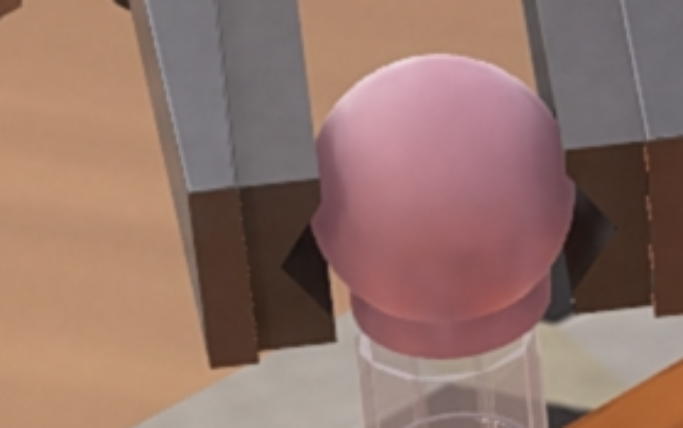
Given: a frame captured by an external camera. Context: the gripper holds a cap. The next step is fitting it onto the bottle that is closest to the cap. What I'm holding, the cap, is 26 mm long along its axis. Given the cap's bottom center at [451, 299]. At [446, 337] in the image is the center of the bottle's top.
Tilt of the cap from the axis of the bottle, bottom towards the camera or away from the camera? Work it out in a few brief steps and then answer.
If it were straight, the cap would be seen about 61° from end-on
It's seen about 53° from end-on
Its back end leans 61 - 53 = 8° towards the camera, so its bottom points away from the camera
Answer: away
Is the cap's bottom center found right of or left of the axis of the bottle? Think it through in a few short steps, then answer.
Bottom at [451, 299], bottle at [446, 337]
Gap along the axis ≈ 4.0 mm
Pushed straight on, it lands at [454, 335]
Its miss has a component of 7.9 px right
Scale that way ≈ 10.4 px/mm
Offset = 7.9 / 10.4 = 0.8 mm
Answer: right
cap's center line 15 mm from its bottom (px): [438, 172]
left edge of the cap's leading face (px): [350, 308]
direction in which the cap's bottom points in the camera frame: [0.07, 0.77, 0.63]
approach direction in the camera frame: [0.08, 0.85, 0.51]
